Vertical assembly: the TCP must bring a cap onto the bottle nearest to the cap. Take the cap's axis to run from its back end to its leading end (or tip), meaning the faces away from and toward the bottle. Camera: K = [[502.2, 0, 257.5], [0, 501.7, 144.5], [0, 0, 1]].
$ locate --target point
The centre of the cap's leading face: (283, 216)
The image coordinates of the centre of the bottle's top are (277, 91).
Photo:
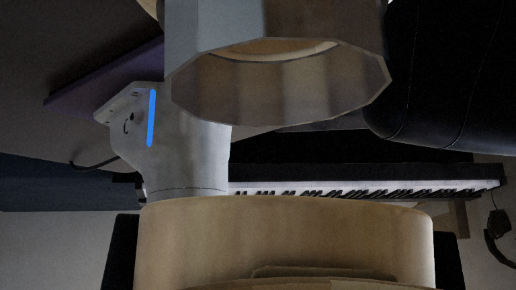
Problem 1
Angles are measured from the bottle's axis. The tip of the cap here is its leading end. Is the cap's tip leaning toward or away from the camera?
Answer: It's leaning toward the camera.
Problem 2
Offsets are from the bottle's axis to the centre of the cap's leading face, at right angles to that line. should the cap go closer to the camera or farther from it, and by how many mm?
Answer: farther from the camera, 5.8 mm
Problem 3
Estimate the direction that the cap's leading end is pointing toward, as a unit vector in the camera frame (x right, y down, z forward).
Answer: [0.04, -0.97, 0.25]
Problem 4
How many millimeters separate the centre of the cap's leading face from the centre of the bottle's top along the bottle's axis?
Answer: 36.1 mm
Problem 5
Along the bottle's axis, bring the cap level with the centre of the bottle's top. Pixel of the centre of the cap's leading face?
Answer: (276, 83)
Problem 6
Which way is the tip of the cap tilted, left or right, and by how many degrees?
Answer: Right, 5 degrees
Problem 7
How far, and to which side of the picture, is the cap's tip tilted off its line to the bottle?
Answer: 5° to the right
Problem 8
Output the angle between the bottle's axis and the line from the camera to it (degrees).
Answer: 68°
